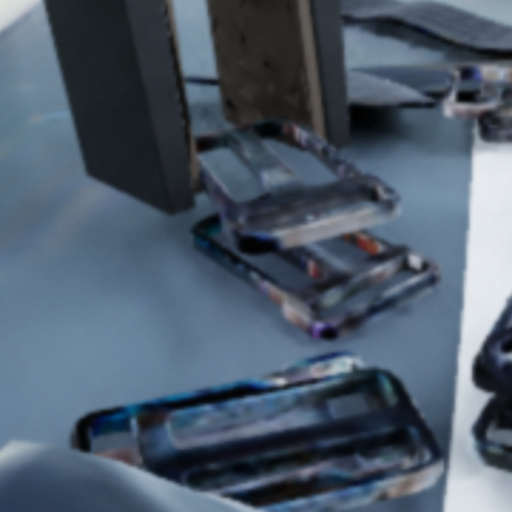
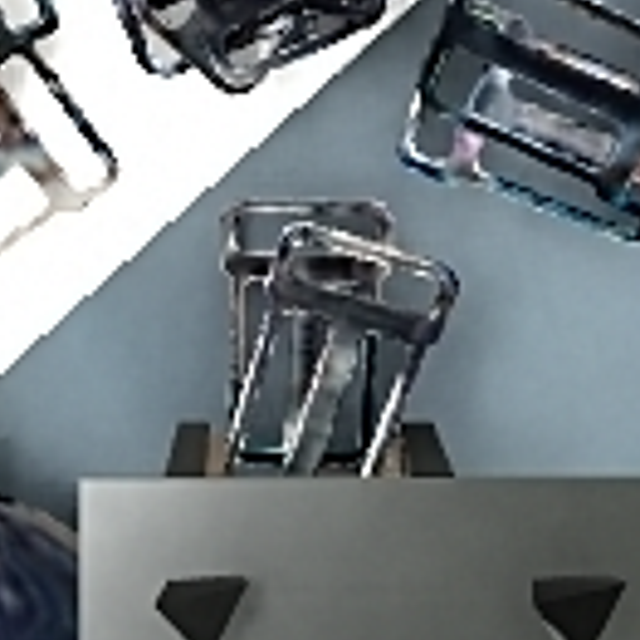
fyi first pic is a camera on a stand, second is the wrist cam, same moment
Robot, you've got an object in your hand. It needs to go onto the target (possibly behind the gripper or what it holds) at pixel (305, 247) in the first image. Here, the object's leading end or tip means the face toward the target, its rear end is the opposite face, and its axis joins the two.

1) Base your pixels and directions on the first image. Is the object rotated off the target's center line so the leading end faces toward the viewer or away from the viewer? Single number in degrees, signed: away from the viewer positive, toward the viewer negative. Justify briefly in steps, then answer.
Leading end at (276, 183)
10 mm back along its center line: (270, 115)
If it were straight, that would be at (271, 116)
The difference has a component of 0.6 px away from the viewer
At about 2.87 px/mm, that's 0.6 / 2.87 = 0.2 mm
Its rear end leans asin(0.2 / 10) = 1° that way, so its leading end points toward the viewer
So: -1
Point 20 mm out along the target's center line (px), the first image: (297, 116)
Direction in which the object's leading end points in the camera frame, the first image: [0.12, 0.94, 0.32]
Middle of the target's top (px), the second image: (303, 340)
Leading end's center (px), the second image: (329, 380)
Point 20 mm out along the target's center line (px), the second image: (310, 391)
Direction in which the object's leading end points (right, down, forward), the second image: [-0.02, -0.36, 0.93]
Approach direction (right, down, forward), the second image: [-0.03, -0.33, 0.94]
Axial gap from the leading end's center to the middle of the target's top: 10.4 mm
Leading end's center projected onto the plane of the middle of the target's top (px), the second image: (324, 354)
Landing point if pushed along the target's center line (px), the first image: (281, 249)

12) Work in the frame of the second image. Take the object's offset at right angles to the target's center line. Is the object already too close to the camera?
No
